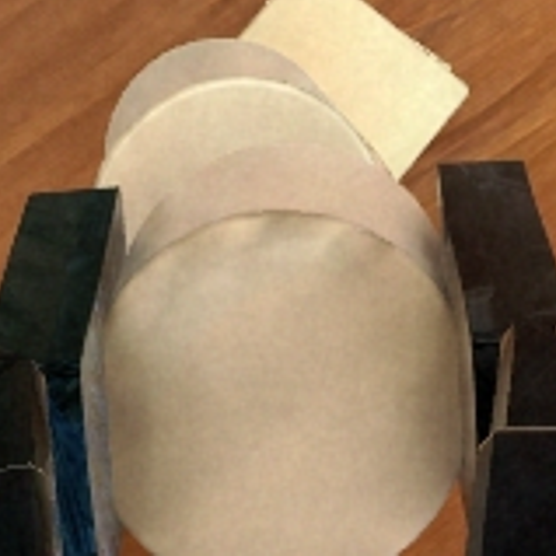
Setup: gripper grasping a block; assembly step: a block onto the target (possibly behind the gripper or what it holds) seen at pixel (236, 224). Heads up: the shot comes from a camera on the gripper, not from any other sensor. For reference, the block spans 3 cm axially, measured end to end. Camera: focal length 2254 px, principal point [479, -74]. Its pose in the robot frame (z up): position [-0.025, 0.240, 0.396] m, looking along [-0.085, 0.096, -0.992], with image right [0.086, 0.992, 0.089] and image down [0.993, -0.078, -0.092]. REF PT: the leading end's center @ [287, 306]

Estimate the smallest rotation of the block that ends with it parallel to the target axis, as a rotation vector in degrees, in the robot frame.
[-1, -9, 0]

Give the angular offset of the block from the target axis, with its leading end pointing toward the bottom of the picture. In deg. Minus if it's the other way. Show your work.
Leading end at [287, 306]
20 mm back along its center line: [285, 368]
If it were straight, that would be at [288, 325]
The difference has a component of 42.6 px toward the bottom of the picture
At about 13.15 px/mm, that's 42.6 / 13.15 = 3.2 mm
Its tail end leans asin(3.2 / 20) = 9° that way, so its leading end points toward the top of the picture
Answer: -9

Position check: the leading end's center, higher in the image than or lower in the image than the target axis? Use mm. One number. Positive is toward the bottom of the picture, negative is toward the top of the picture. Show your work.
Leading end at [287, 306], target at [236, 224]
Gap along the axis ≈ 21.5 mm
Pushed straight on, it lands at [286, 289]
Its miss has a component of 65.4 px toward the bottom of the picture
Scale that way ≈ 10.58 px/mm
Offset = 65.4 / 10.58 = 6.2 mm
Answer: 6.2

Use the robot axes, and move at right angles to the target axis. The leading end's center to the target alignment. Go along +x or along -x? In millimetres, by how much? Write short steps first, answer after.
Move right ≈ -4.7 mm, along [0.09, 1.00, 0.00]
Move toward the bottom of the picture ≈ -6.2 mm, along [1.00, -0.09, 0.00]
x: -4.7 × 0.09 + -6.2 × 1.0 = -6.6 mm
Answer: 6.6 mm -x

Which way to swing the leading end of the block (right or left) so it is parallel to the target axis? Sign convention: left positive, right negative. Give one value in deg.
1

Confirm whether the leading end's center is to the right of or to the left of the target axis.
Right

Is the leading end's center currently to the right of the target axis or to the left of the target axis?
Right
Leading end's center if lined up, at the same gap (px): [232, 234]
